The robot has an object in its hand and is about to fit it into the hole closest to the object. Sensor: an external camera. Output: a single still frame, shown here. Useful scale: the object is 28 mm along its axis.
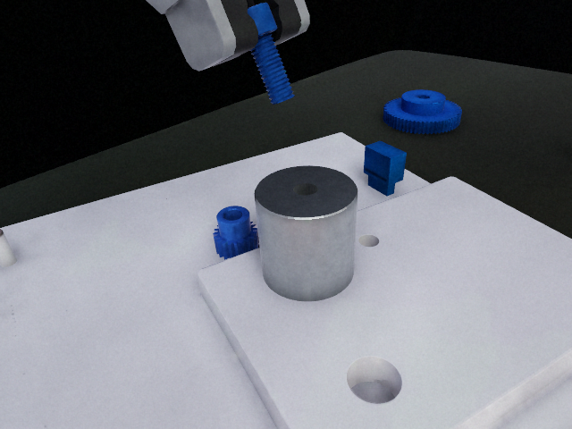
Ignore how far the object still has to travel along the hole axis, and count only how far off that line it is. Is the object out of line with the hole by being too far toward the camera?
Yes

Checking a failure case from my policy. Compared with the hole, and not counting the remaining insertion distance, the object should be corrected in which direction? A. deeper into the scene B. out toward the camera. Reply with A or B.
A

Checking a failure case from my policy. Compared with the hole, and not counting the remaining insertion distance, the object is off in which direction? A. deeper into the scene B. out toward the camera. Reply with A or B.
B

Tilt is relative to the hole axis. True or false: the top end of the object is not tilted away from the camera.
False

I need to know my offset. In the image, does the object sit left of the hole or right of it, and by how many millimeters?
Left of it, 6 mm

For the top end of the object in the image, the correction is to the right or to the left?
right
